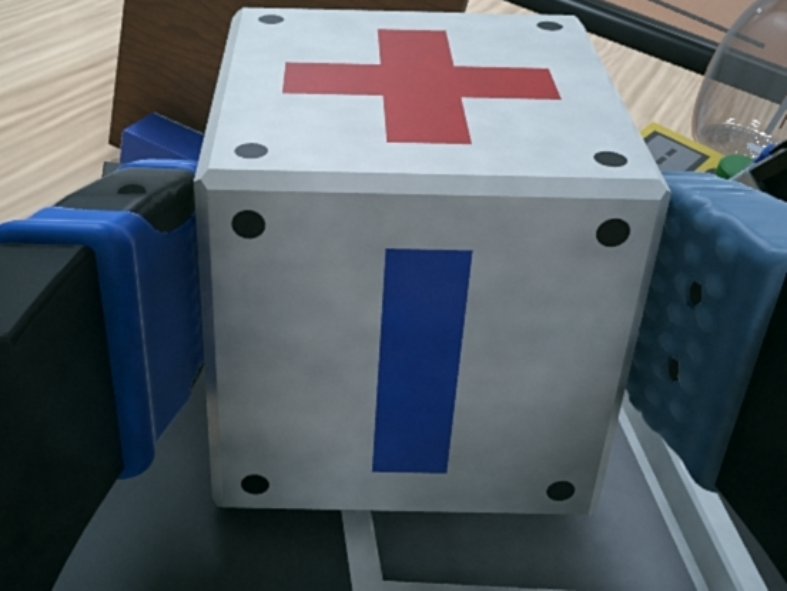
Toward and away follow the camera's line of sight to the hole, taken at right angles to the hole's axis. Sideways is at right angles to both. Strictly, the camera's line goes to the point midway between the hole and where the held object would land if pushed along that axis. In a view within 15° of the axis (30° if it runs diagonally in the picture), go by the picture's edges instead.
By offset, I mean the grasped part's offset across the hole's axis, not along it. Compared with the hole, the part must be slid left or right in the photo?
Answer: Right

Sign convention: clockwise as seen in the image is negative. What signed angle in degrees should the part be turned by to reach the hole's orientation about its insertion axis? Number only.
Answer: 7

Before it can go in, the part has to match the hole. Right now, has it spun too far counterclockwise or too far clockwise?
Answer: clockwise

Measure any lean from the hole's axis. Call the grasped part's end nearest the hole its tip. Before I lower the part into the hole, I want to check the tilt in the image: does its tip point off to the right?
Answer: Yes

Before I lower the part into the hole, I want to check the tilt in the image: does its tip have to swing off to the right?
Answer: No
